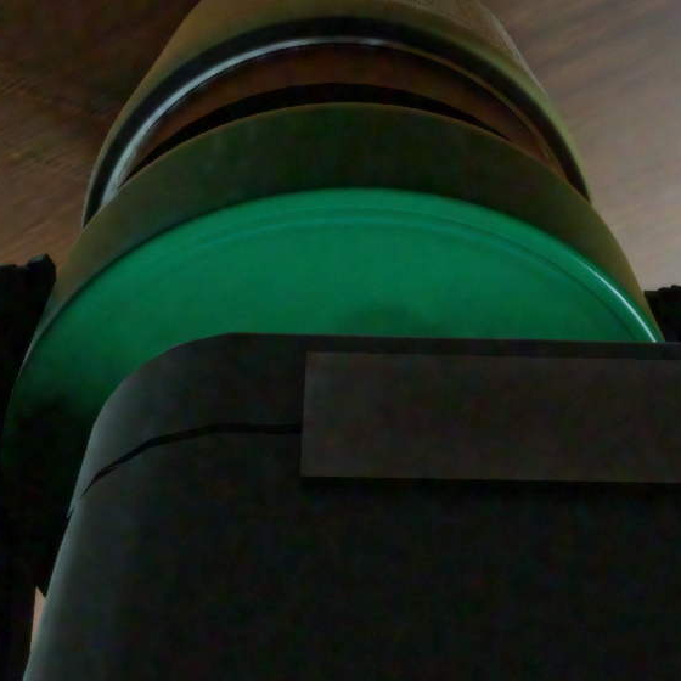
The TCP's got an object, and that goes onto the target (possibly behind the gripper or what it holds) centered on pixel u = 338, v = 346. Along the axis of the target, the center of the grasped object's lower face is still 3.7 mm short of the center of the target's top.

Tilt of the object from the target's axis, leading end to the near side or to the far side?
near side
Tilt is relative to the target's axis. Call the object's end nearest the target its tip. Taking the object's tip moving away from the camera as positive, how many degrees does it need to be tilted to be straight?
6.2°
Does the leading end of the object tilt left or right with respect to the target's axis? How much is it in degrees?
left, 1.0°
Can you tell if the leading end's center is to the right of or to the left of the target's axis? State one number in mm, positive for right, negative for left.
0.9
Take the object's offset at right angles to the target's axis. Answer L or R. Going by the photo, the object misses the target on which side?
R
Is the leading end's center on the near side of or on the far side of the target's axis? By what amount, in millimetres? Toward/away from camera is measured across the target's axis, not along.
far side, 3.4 mm
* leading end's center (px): (346, 389)
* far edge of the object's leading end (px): (343, 609)
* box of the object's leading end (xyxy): [40, 103, 649, 608]
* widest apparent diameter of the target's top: 535 px
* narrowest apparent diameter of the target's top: 479 px
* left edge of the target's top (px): (70, 344)
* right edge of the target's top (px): (605, 349)
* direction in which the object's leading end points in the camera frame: [-0.02, -0.56, 0.83]
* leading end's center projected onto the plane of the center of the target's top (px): (346, 374)
